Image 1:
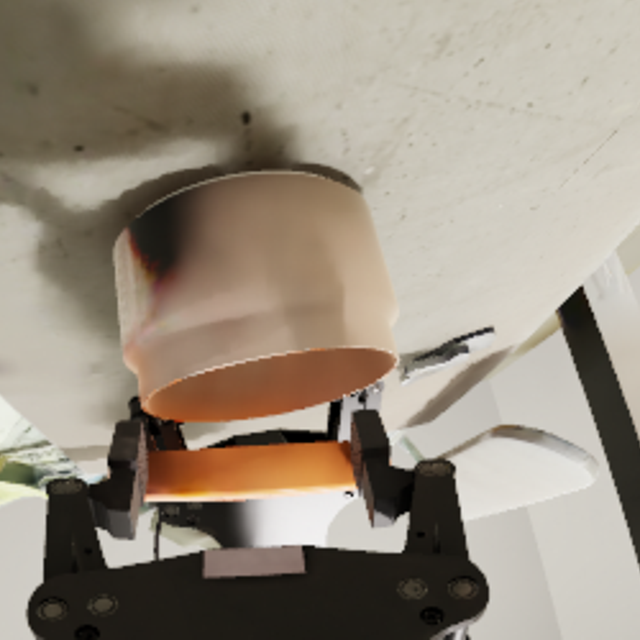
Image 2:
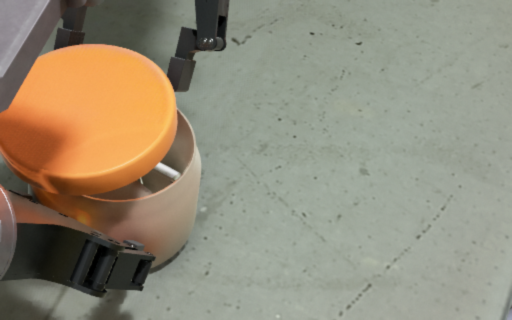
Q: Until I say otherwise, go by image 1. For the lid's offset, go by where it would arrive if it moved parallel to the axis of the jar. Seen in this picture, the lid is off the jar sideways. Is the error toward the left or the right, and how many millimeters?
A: Toward the left, 11.1 mm
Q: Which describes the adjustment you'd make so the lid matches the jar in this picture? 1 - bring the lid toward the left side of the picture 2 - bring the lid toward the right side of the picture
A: 2
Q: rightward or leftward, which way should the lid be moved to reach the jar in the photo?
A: rightward
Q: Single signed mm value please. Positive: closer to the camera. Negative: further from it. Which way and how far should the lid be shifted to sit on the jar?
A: 11.6
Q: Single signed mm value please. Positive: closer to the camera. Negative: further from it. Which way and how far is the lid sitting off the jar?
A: -11.6
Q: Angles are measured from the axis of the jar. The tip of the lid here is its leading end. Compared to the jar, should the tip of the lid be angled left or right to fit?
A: Left.
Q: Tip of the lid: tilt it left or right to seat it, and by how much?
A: Left by 6.5°
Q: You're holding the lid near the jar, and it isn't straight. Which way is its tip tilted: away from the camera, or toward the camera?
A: toward
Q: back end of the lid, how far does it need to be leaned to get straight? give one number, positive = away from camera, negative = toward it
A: -4.8°
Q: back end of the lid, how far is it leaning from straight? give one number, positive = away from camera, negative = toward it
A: +4.8°
